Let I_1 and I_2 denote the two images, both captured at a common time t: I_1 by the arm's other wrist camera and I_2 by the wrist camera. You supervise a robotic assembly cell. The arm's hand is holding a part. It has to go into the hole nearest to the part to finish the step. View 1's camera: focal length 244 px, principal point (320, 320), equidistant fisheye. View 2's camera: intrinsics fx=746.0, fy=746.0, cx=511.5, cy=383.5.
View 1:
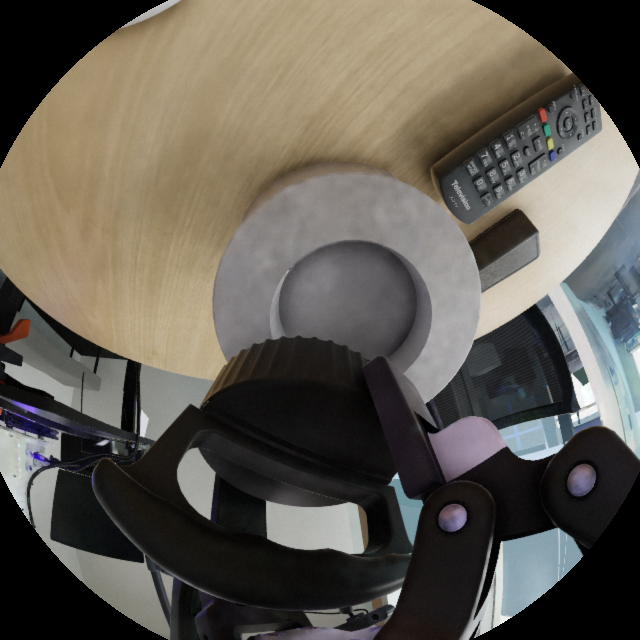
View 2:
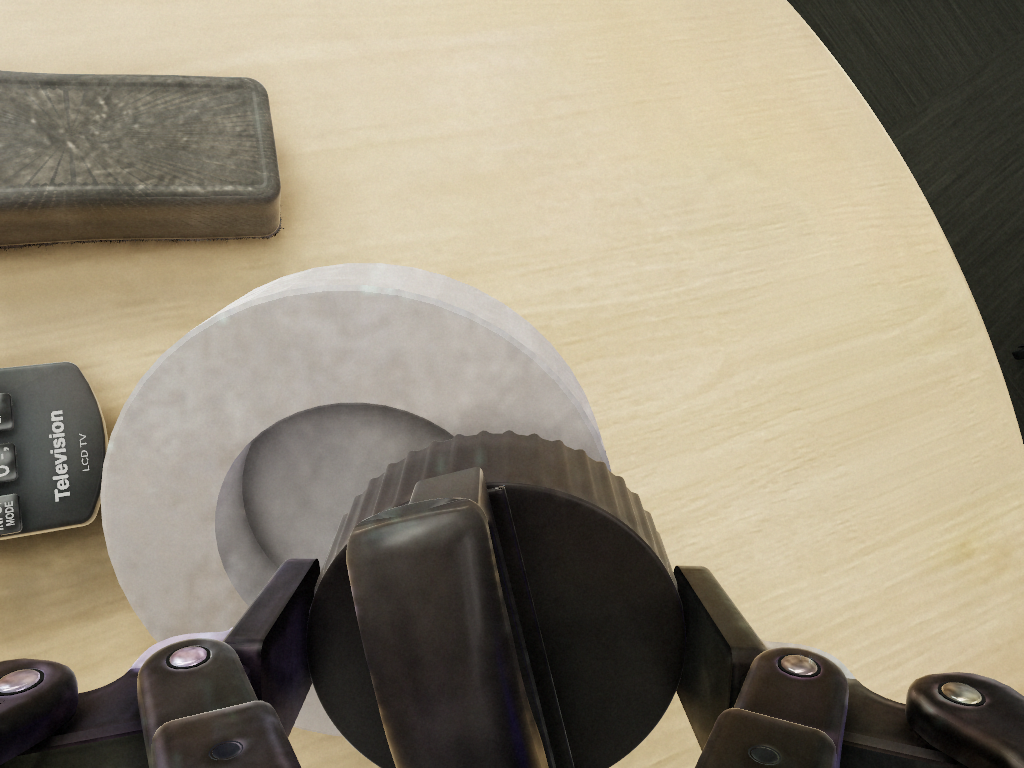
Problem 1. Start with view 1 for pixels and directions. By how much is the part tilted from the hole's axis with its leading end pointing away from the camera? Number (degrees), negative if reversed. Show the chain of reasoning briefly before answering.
If it were straight, the part would be seen about 45° from end-on
It's seen about 45° from end-on
Its rear end leans 45 - 45 = 0°
So: 0

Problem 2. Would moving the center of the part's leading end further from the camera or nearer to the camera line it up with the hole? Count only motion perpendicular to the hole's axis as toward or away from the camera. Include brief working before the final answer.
View 1: leading end at (302, 417), hole at (353, 325)
View 2: leading end at (497, 585), hole at (362, 538)
Let g be the gap along the axis, d the offset away from view 1's camera, and s the offset to the right in view 1
s ≈ -20.4 mm
In view 1 it looks 28.6 mm out along the axis: 0.4 g + 0.89 d + 0.23 s = 28.6
In view 2 it looks 1.3 mm out along the axis: 0.54 g - 0.77 d - 0.33 s = 1.3
Solving: g = 26.4 mm, d = 25.6 mm
So: nearer
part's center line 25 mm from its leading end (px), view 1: (296, 473)
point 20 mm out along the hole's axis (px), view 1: (359, 348)
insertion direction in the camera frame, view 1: [0.03, -0.36, 0.93]
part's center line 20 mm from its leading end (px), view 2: (497, 651)
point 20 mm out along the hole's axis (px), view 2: (345, 588)
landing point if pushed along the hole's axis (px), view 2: (498, 519)
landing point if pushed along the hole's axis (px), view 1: (307, 378)

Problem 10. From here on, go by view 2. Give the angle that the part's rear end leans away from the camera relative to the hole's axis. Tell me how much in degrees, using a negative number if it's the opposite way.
0

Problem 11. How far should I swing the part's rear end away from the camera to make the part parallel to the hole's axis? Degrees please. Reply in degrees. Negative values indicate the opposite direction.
0
